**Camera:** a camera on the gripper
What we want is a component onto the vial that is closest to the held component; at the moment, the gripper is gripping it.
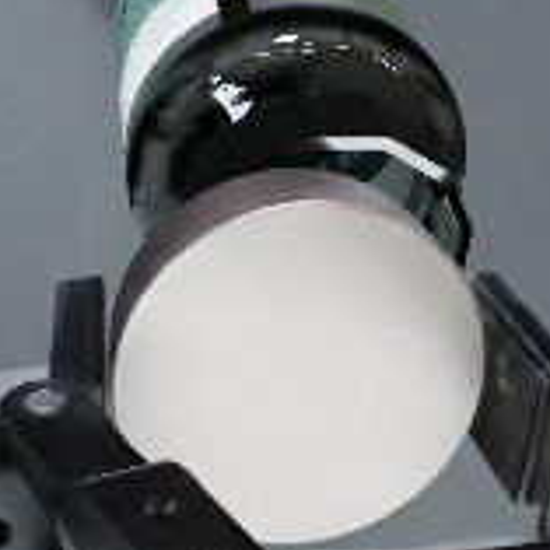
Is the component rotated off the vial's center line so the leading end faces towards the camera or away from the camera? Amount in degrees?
away, 16 degrees
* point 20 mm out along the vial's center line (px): (356, 345)
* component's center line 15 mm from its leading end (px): (301, 378)
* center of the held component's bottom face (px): (284, 336)
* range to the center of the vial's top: 17.2 cm
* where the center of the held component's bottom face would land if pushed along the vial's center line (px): (274, 297)
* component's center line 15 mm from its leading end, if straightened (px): (299, 402)
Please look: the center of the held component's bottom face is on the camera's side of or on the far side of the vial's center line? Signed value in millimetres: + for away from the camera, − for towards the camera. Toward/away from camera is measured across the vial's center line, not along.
3.2
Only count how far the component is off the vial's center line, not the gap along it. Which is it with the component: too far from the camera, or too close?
Too far from the camera, 3.2 mm.
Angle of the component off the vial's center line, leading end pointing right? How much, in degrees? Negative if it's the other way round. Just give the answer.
-5
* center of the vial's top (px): (330, 264)
